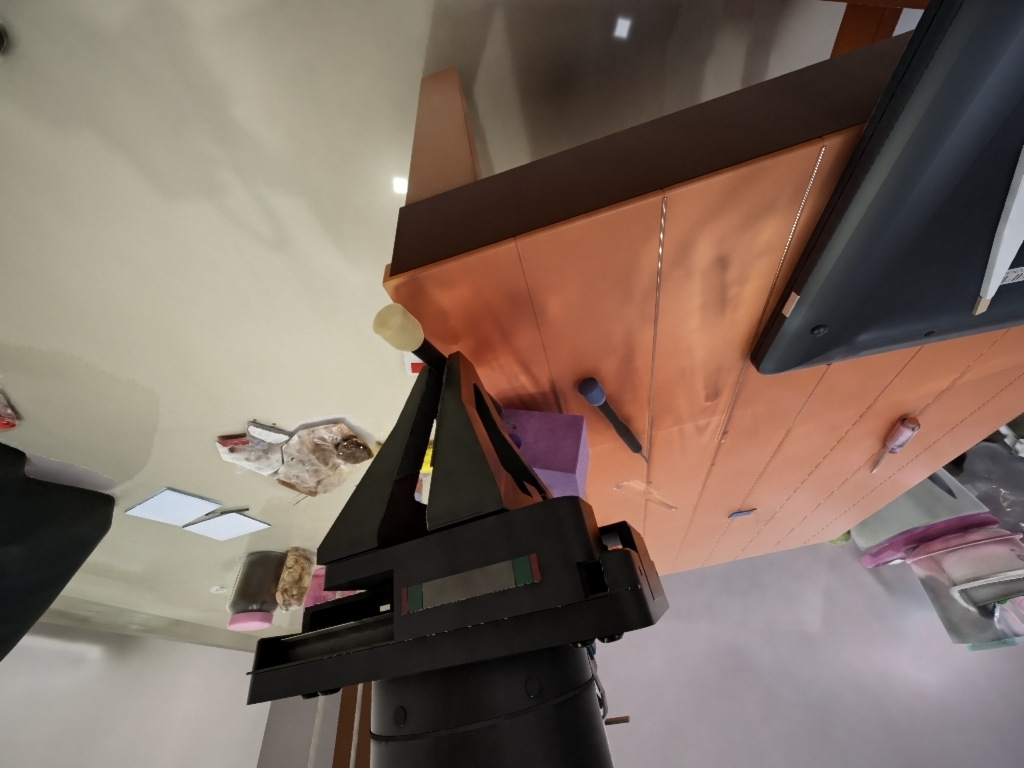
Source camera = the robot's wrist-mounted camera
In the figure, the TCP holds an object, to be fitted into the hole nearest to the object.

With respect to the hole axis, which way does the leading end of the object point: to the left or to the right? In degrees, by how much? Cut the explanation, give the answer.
Right, 14°
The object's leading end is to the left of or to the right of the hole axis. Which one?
Right
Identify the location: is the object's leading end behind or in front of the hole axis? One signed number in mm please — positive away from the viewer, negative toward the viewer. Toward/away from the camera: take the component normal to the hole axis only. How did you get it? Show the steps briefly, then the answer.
Leading end at [516, 428], hole at [510, 443]
Gap along the axis ≈ 1.4 mm
Pushed straight in, it lands at [516, 430]
Its miss has a component of 9.9 px away from the viewer
Scale that way ≈ 1.47 px/mm
Offset = 9.9 / 1.47 = 6.7 mm
So: +6.7
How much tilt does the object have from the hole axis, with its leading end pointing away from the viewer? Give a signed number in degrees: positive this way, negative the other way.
+6
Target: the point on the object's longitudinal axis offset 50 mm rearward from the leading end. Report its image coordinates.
[474, 393]
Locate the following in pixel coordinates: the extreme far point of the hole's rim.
[506, 434]
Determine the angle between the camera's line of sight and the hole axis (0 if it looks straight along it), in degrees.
32°
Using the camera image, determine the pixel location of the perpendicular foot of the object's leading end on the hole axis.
[509, 442]
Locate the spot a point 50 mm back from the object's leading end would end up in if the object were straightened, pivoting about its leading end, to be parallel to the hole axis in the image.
[494, 373]
